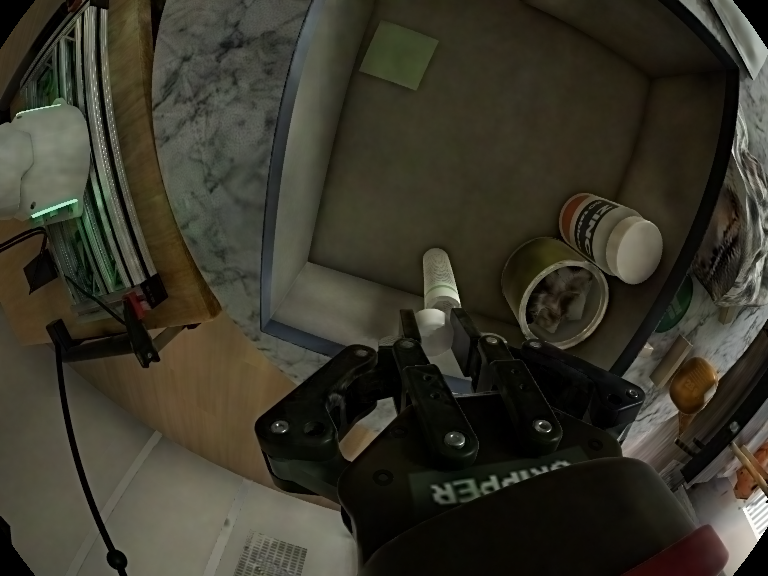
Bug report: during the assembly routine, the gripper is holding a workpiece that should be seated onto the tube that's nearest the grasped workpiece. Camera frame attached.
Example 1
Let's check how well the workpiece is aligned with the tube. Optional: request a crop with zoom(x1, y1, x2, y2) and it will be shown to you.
zoom(380, 280, 480, 380)
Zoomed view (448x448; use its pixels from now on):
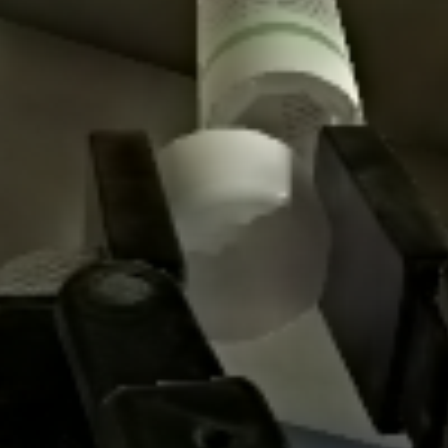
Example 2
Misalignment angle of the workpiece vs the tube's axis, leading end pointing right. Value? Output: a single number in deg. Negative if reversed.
-6.3
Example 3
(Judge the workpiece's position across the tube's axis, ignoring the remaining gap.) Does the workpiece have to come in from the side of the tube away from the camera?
No
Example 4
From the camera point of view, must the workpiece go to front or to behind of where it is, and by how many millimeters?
To behind, 3.9 mm
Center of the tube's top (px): [283, 142]
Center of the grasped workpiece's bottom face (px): [221, 208]
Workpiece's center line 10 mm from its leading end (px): [232, 253]
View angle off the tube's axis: 30.0 degrees
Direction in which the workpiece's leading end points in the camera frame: [-0.02, -0.43, 0.90]
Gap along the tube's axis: 21.7 mm
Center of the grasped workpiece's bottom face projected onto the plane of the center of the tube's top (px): [215, 125]
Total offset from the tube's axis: 10.0 mm
